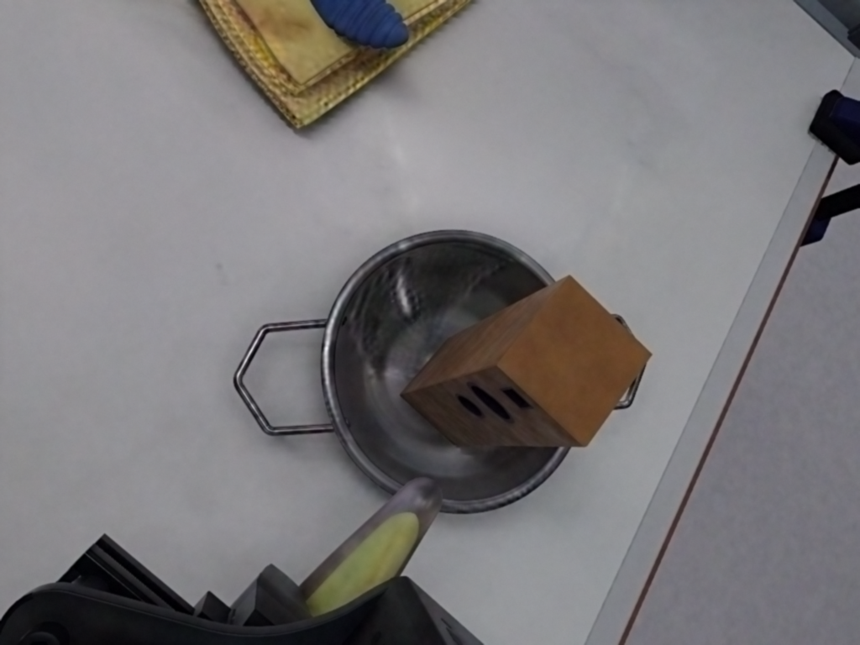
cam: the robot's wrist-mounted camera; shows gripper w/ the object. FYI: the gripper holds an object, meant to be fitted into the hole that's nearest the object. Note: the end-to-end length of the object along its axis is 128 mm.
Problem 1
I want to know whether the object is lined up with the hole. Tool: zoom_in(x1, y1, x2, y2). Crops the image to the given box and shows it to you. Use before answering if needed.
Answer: zoom_in(320, 290, 670, 640)
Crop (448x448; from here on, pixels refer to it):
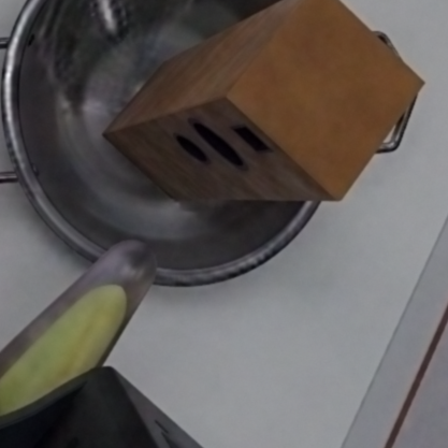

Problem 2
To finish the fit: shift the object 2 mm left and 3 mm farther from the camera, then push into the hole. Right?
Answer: No. Tilt the object's rear end 2.5° right and 3.8° closer to the camera, pivoting on its leading end. Then make that move, and push it straight in.
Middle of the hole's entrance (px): (218, 144)
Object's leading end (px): (148, 245)
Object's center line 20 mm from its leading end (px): (79, 326)
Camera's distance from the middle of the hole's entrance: 17.3 cm
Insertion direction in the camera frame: [0.63, -0.71, 0.31]
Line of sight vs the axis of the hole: 73.8°

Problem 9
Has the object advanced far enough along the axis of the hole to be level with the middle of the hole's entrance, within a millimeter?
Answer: No
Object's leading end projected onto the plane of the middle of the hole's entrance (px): (227, 146)
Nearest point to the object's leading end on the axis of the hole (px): (141, 241)
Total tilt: 4.6°
